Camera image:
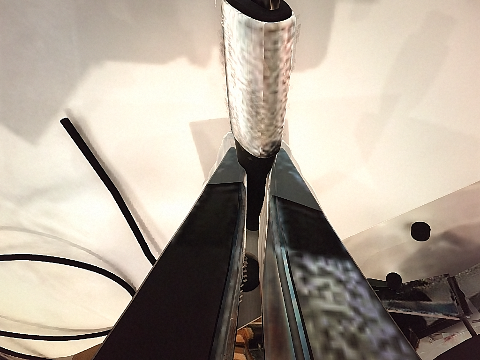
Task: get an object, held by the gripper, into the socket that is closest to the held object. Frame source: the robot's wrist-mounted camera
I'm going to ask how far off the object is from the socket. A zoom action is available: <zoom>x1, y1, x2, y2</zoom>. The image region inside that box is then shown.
<zoom>160, 40, 420, 300</zoom>
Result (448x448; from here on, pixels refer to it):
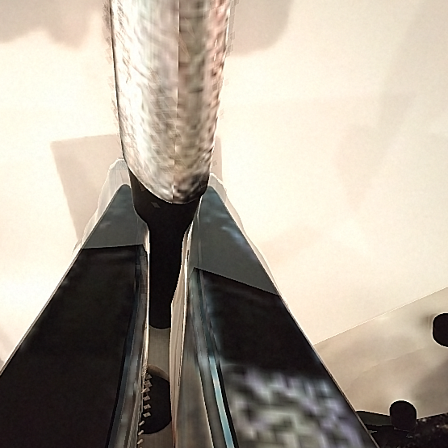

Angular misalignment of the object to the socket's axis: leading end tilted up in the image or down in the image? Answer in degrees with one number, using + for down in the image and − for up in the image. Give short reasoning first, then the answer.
Leading end at (161, 314)
30 mm back along its center line: (164, 119)
If it were straight, that would be at (130, 212)
The difference has a component of 100.2 px up in the image
At about 11.16 px/mm, that's 100.2 / 11.16 = 9.0 mm
Its rear end leans asin(9.0 / 30) = 17° that way, so its leading end points down in the image
Answer: +17

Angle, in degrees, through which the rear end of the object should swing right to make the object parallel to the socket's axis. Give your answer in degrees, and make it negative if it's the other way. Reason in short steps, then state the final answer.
Leading end at (161, 314)
30 mm back along its center line: (164, 119)
If it were straight, that would be at (130, 212)
The difference has a component of 32.6 px right
At about 12.85 px/mm, that's 32.6 / 12.85 = 2.5 mm
Its rear end leans asin(2.5 / 30) = 5° that way, so its leading end points left
Answer: -5

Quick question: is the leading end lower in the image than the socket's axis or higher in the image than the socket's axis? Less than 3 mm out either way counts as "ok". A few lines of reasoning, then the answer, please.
Leading end at (161, 314), socket at (144, 398)
Gap along the axis ≈ 19.6 mm
Pushed straight in, it lands at (170, 345)
Its miss has a component of 51.8 px up in the image
Scale that way ≈ 6.46 px/mm
Offset = 51.8 / 6.46 = 8.0 mm
Answer: Higher
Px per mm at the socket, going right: 6.4
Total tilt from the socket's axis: 18°
